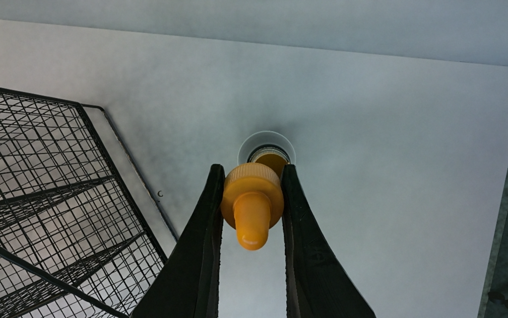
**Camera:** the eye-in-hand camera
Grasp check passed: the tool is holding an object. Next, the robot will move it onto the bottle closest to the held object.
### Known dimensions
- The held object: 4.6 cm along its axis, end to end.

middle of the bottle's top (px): [270, 172]
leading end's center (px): [252, 190]
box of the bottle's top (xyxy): [251, 153, 289, 191]
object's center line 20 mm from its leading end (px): [252, 207]
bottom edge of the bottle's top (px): [270, 191]
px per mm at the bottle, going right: 1.5
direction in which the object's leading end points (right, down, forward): [-0.02, -0.28, 0.96]

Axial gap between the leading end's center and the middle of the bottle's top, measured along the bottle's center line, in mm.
Can't tell exactly when looking along the axis: roughly 23 to 39 mm. A look from the side would help.
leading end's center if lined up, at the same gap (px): [273, 182]
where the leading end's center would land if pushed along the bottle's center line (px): [253, 179]
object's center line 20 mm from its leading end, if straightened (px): [251, 200]

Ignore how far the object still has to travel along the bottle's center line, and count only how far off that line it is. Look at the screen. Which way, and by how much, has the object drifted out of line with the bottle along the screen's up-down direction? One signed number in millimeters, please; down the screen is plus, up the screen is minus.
+4.4 mm

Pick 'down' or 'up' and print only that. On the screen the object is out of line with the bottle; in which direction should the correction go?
up

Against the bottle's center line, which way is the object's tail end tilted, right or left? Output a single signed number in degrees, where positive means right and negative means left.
+2

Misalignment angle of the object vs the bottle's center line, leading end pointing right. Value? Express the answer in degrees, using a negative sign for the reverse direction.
-2

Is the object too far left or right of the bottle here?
left

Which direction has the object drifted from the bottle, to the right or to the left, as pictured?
It has drifted to the left.

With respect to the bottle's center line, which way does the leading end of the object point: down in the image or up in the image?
up

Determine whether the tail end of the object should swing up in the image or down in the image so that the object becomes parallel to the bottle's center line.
up
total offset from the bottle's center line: 12.5 mm
